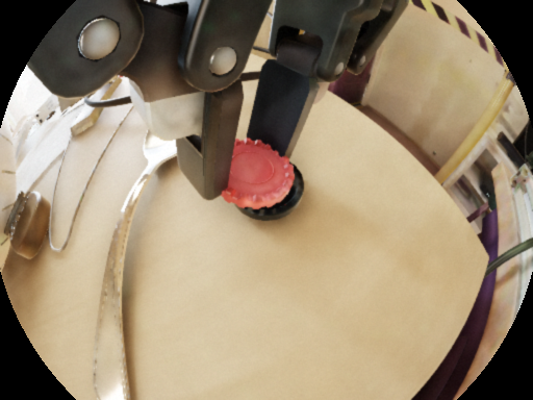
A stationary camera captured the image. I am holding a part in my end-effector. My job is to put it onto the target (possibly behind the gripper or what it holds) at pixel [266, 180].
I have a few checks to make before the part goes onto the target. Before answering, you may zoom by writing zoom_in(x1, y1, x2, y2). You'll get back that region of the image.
zoom_in(170, 90, 370, 290)
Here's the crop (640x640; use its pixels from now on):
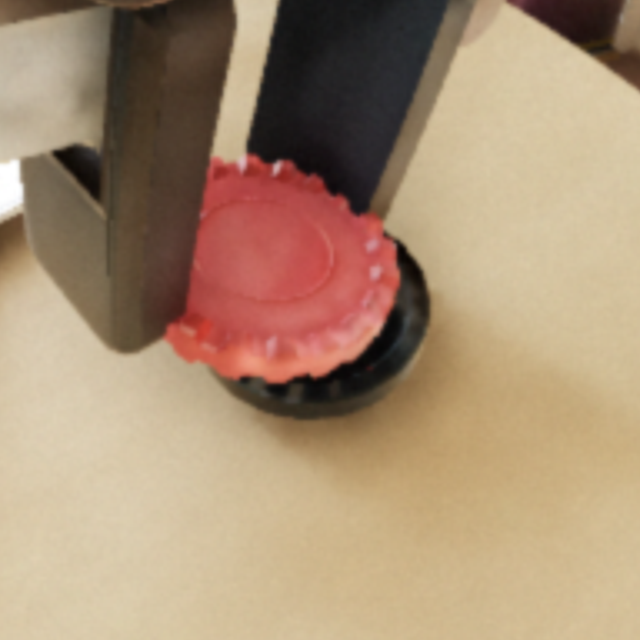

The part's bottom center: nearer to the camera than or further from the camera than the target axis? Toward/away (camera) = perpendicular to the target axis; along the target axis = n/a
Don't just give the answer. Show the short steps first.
Bottom at (257, 270), target at (309, 292)
Gap along the axis ≈ 7.5 mm
Pushed straight on, it lands at (261, 308)
Its miss has a component of 13.5 px nearer to the camera
Scale that way ≈ 6.21 px/mm
Offset = 13.5 / 6.21 = 2.2 mm
So: nearer

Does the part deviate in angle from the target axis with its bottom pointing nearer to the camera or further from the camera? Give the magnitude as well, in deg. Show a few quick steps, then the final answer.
Bottom at (257, 270)
10 mm back along its center line: (272, 207)
If it were straight, that would be at (251, 210)
The difference has a component of 4.1 px further from the camera
At about 6.59 px/mm, that's 4.1 / 6.59 = 0.6 mm
Its rear end leans asin(0.6 / 10) = 3° that way, so its bottom points nearer to the camera
So: 3° nearer

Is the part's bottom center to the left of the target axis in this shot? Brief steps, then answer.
Bottom at (257, 270), target at (309, 292)
Gap along the axis ≈ 7.5 mm
Pushed straight on, it lands at (261, 308)
Its miss has a component of 49.0 px to the left
Scale that way ≈ 7.76 px/mm
Offset = 49.0 / 7.76 = 6.3 mm
So: yes

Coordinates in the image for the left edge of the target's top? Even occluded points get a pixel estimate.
(187, 299)

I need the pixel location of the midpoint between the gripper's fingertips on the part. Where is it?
(218, 240)

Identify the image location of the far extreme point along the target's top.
(302, 205)
